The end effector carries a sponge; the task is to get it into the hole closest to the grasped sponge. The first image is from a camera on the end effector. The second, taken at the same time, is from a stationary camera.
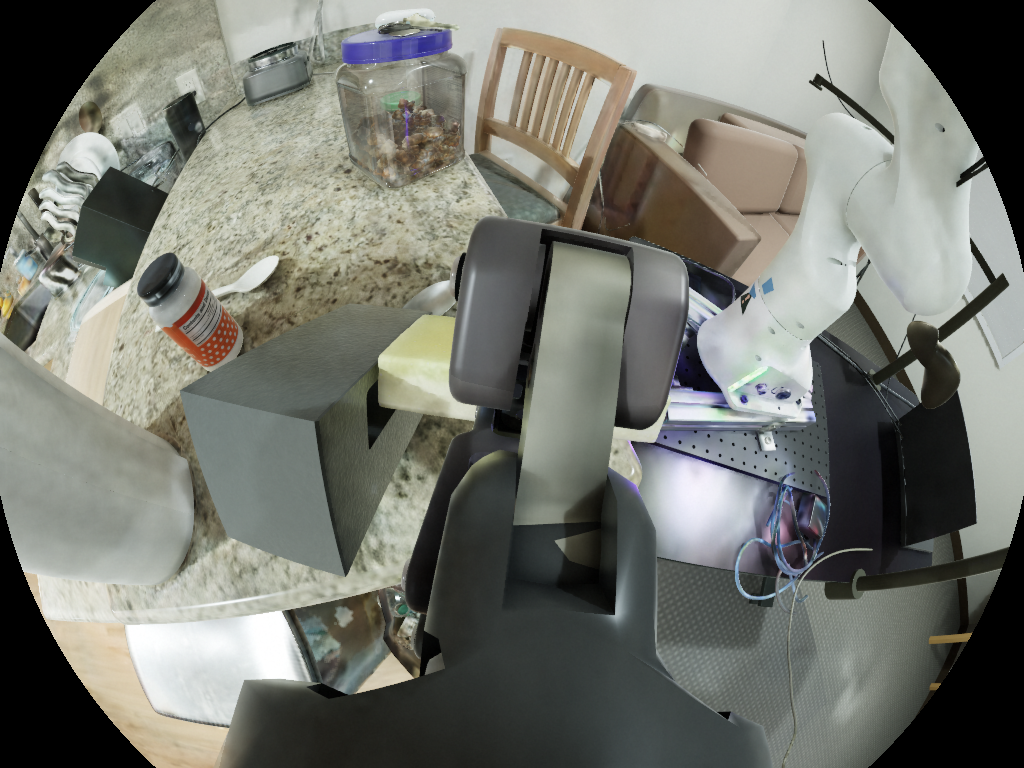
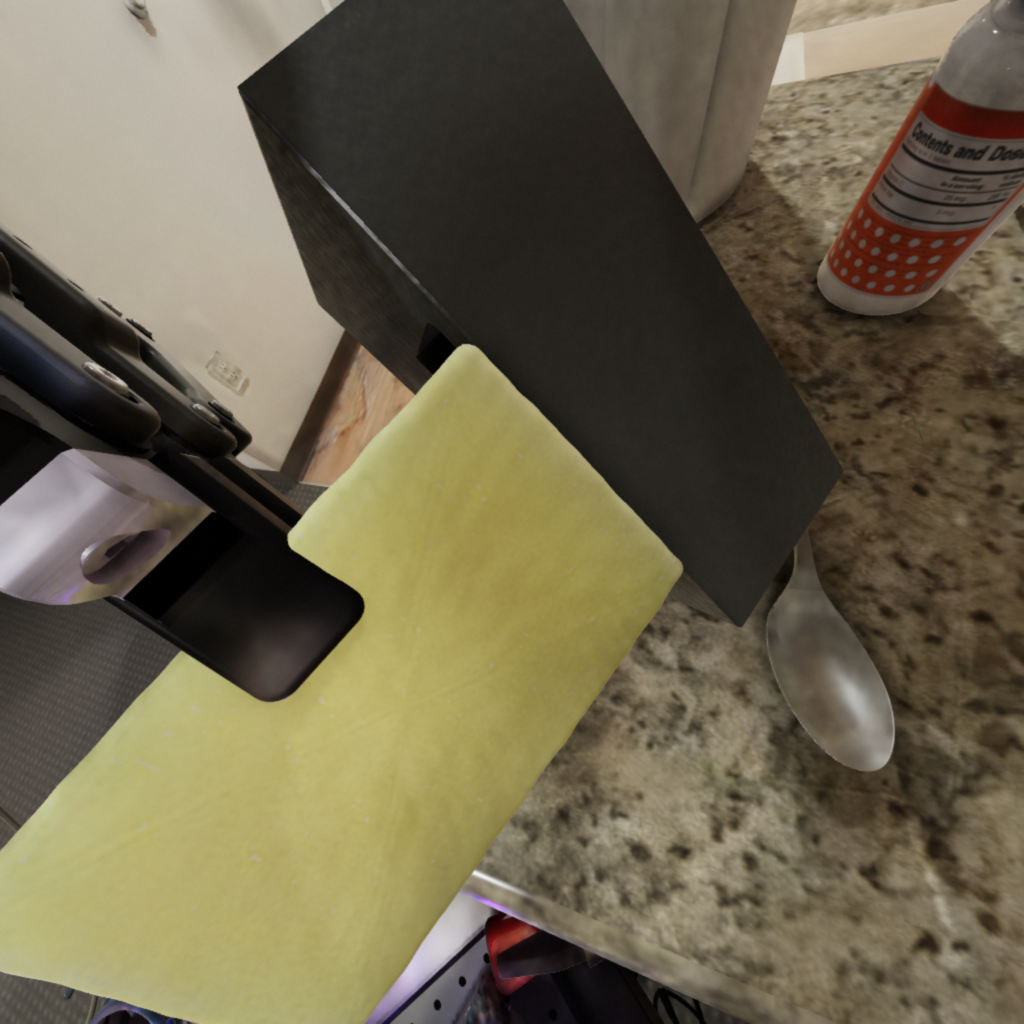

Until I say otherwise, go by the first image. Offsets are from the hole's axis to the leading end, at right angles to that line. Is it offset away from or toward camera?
Away
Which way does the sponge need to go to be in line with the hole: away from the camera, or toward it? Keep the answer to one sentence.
It needs to go toward the camera.
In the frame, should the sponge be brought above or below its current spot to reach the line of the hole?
Below
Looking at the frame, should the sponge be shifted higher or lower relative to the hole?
Lower
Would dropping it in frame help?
Yes
